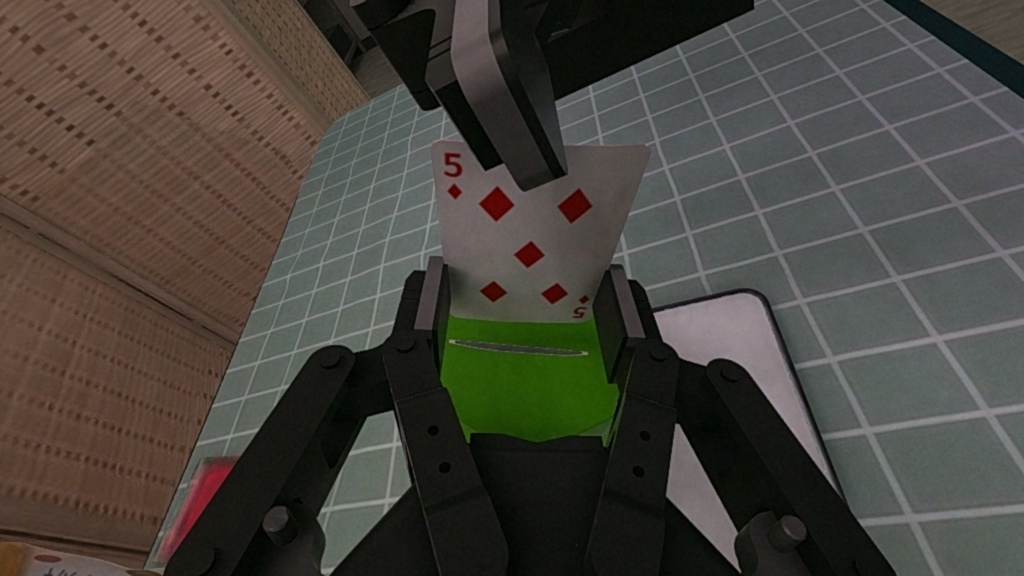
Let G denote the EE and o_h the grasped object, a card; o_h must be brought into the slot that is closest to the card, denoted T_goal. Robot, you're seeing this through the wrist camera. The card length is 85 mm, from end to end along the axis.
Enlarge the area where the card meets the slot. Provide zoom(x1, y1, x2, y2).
zoom(380, 40, 780, 440)
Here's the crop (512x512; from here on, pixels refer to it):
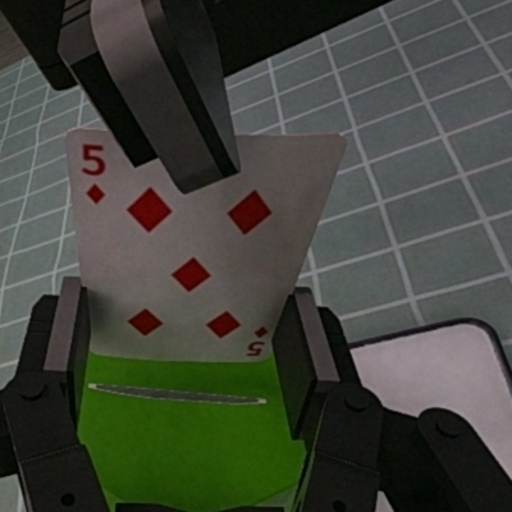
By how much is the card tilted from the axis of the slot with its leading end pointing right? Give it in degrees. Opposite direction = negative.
2.6
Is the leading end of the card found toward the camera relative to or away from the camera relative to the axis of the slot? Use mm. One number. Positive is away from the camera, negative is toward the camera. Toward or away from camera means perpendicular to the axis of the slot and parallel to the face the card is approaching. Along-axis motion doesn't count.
-6.9
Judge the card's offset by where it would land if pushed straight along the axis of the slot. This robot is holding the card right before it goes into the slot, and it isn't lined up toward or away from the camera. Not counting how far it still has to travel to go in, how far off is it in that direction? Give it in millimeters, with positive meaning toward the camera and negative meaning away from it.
+6.9 mm
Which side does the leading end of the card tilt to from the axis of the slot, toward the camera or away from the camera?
Away
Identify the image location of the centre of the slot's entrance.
(178, 395)
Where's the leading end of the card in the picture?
(178, 359)
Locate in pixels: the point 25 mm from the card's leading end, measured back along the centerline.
(185, 313)
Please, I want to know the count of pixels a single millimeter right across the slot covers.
2.9
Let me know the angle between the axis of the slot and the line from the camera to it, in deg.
41.5°
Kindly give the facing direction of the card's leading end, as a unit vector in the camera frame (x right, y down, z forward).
[-0.06, 0.56, 0.82]
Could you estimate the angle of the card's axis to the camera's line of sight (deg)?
30.7°
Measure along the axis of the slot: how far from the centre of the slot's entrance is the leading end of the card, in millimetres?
24.4 mm
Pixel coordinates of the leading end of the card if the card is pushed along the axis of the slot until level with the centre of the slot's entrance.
(167, 408)
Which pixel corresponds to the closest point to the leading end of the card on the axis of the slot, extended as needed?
(191, 346)
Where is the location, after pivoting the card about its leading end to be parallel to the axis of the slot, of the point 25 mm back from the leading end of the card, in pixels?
(193, 298)
